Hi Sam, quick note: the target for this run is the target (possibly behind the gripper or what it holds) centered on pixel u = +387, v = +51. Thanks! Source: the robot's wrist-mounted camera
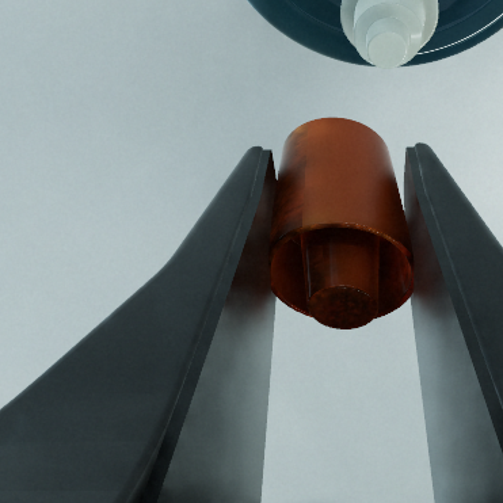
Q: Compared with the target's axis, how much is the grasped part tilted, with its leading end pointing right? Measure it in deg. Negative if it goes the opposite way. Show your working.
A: Leading end at (336, 157)
20 mm back along its center line: (332, 268)
If it were straight, that would be at (334, 239)
The difference has a component of 3.2 px left
At about 8.26 px/mm, that's 3.2 / 8.26 = 0.4 mm
Its back end leans asin(0.4 / 20) = 1° that way, so its leading end points right
Answer: 1

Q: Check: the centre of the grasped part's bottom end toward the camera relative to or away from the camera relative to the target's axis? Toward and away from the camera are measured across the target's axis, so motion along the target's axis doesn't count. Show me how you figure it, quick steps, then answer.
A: Leading end at (336, 157), target at (387, 51)
Gap along the axis ≈ 31.2 mm
Pushed straight on, it lands at (339, 61)
Its miss has a component of 9.9 px away from the camera
Scale that way ≈ 5.75 px/mm
Offset = 9.9 / 5.75 = 1.7 mm
Answer: Away

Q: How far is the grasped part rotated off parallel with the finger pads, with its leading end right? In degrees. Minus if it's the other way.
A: 2

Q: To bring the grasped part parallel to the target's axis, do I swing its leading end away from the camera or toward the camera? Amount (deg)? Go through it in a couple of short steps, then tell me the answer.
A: Leading end at (336, 157)
20 mm back along its center line: (332, 268)
If it were straight, that would be at (334, 239)
The difference has a component of 31.2 px away from the camera
At about 6.78 px/mm, that's 31.2 / 6.78 = 4.6 mm
Its back end leans asin(4.6 / 20) = 13° that way, so its leading end points toward the camera
Answer: Away, 13 deg
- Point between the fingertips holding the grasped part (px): (333, 164)
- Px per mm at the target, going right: 6.2
